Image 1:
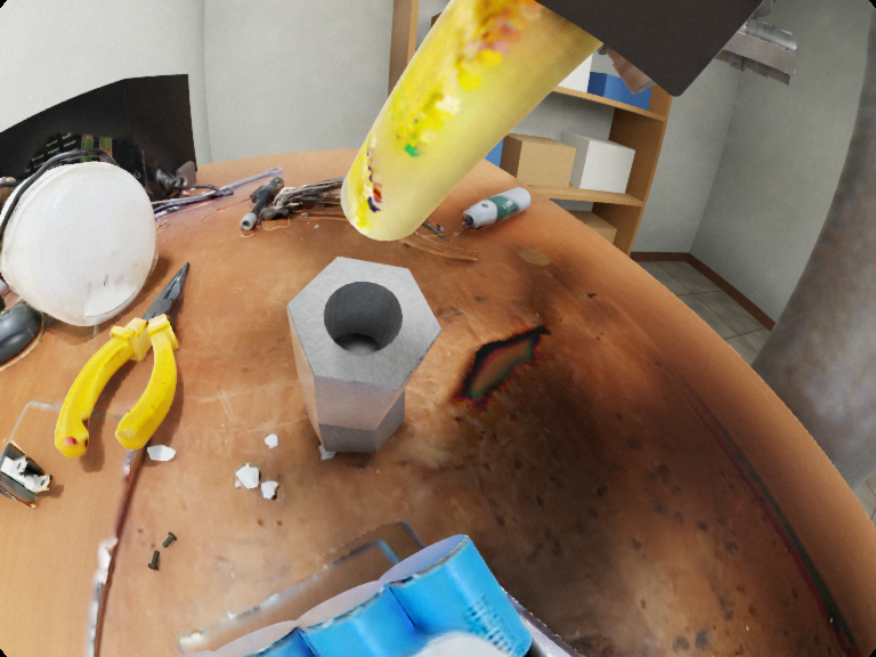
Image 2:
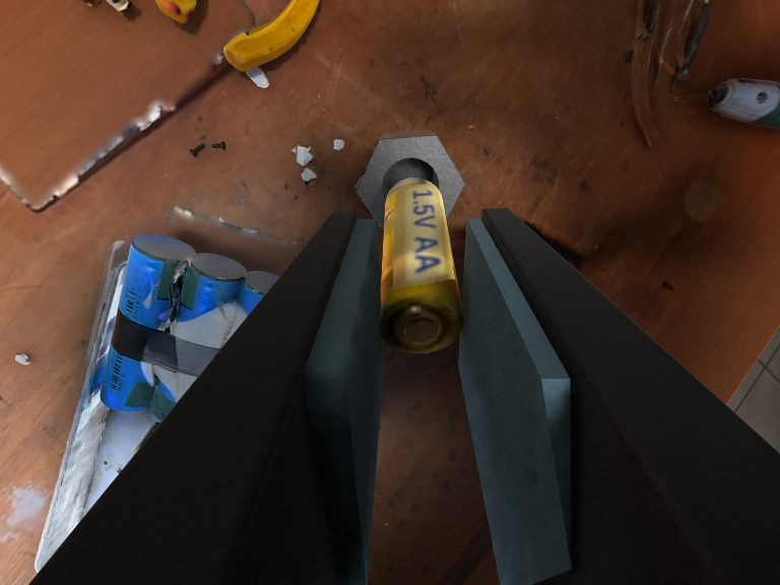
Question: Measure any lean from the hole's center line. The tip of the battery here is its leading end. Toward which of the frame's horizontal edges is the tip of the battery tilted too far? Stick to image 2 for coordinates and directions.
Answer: Toward the top edge
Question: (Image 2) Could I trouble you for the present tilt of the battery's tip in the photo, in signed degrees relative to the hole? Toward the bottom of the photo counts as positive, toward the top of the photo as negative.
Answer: -16°
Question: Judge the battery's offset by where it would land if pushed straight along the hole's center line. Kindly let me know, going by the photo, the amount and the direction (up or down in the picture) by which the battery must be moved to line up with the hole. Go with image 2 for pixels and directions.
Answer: Down, 2 mm
